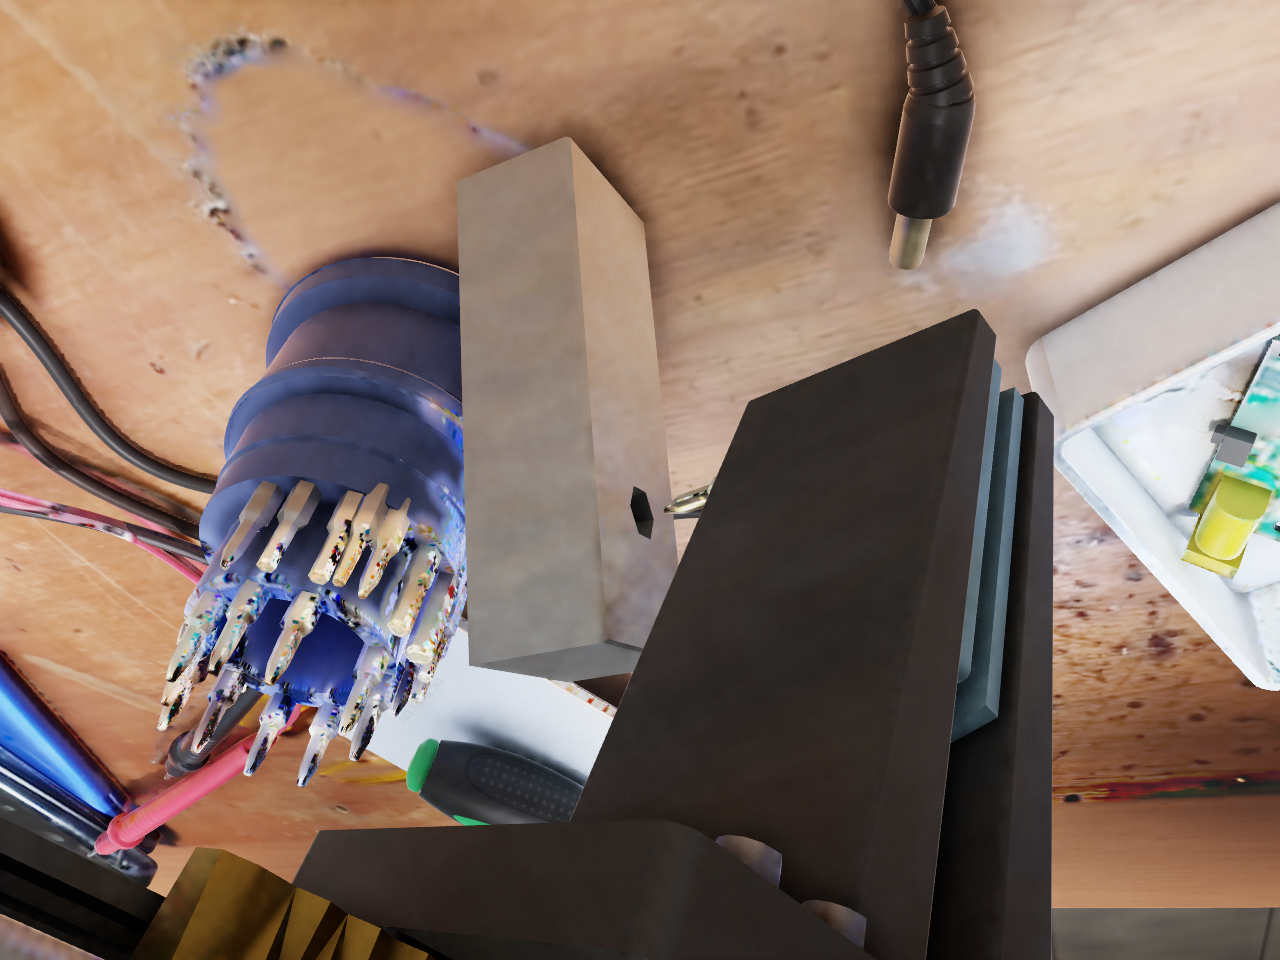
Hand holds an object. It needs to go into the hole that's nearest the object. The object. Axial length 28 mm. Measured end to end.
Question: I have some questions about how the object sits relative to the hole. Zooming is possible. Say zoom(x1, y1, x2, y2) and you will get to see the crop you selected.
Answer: zoom(590, 430, 750, 590)
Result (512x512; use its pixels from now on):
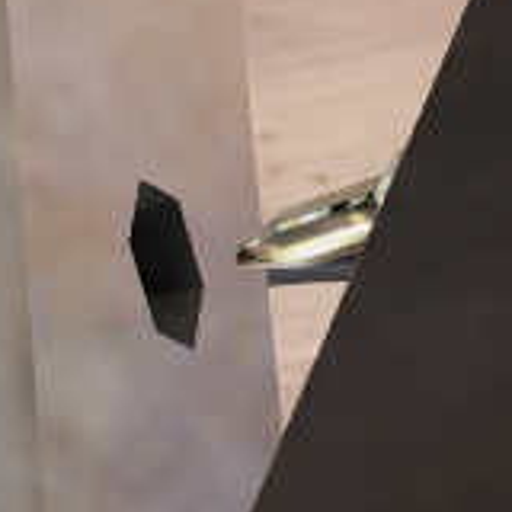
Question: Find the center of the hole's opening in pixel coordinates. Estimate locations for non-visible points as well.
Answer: [167, 264]
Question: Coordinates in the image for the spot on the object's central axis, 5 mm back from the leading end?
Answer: [324, 227]
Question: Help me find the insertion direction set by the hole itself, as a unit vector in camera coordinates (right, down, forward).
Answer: [-0.90, 0.22, 0.38]
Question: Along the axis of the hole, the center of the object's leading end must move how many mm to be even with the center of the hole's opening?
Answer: 3.0 mm
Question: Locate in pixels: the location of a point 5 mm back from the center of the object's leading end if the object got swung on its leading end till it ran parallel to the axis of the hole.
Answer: [346, 234]
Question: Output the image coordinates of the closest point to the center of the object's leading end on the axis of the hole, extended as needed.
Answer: [229, 250]
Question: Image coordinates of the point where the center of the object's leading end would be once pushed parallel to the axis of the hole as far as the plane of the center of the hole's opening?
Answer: [177, 272]
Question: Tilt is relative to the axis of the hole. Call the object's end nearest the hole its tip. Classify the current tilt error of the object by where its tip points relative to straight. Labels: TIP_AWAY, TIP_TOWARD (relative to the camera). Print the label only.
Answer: TIP_AWAY
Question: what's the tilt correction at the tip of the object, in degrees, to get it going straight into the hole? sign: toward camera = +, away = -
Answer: +19.6°
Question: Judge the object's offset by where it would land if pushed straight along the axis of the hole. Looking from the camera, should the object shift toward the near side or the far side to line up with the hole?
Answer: Near side
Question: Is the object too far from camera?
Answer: Yes
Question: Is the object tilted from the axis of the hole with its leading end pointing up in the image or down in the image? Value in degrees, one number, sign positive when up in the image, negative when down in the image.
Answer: -5.4
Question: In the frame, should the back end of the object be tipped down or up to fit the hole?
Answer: down
